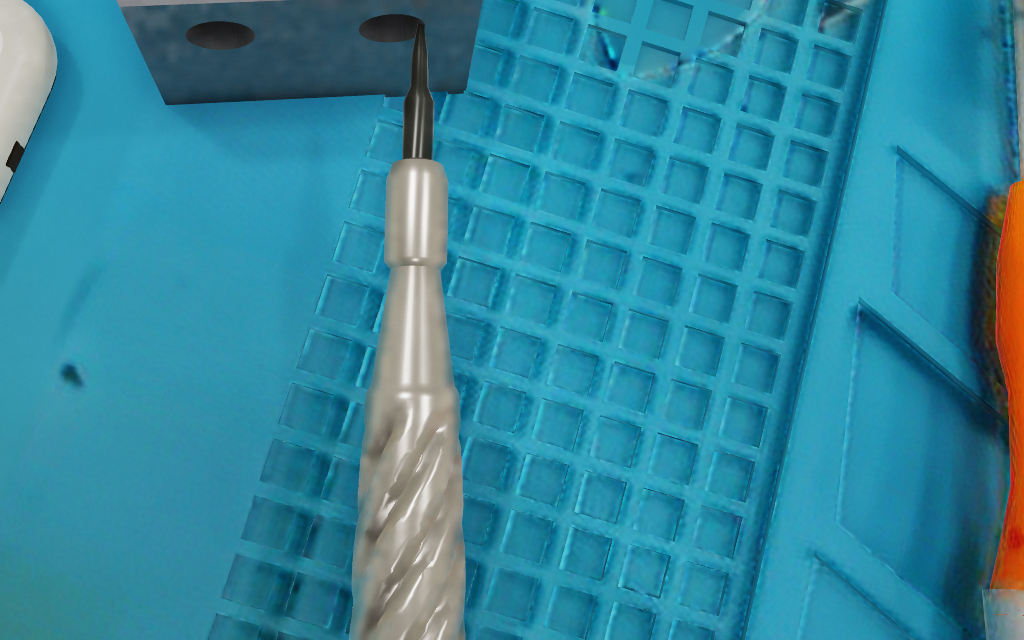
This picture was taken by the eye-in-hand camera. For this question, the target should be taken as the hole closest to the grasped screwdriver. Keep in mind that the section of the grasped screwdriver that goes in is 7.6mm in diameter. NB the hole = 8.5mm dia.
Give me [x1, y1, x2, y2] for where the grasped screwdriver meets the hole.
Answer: [240, 0, 520, 280]
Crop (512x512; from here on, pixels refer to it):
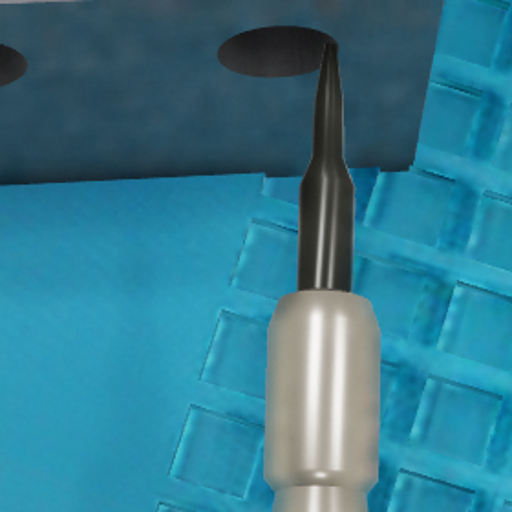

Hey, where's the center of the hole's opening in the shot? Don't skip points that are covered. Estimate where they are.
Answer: (278, 52)

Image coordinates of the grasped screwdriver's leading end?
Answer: (330, 45)

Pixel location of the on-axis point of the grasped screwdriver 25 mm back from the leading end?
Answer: (322, 405)

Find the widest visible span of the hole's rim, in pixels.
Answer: 122 px

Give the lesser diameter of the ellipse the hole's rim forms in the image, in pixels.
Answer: 51 px

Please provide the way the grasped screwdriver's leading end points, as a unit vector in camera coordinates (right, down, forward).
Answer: [0.01, -0.99, 0.14]

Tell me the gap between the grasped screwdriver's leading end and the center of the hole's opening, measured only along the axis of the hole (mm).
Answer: 1 mm

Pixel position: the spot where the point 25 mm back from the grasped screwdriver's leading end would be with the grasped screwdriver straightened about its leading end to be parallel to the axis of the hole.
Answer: (360, 399)

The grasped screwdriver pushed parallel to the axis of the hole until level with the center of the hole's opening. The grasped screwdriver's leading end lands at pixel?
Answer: (328, 29)

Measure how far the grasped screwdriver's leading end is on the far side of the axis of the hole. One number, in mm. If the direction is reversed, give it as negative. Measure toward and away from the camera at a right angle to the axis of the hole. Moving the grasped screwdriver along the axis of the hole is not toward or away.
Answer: -3

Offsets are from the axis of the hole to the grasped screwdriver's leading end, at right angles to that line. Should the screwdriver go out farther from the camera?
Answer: Yes

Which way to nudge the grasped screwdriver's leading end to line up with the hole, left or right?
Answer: Left

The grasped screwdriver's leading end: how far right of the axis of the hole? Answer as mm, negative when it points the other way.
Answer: 4

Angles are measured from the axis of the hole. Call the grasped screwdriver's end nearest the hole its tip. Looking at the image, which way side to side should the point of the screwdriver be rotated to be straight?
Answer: Left

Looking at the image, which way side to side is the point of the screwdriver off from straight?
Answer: Right

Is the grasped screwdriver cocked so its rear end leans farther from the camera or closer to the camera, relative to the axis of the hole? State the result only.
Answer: Farther
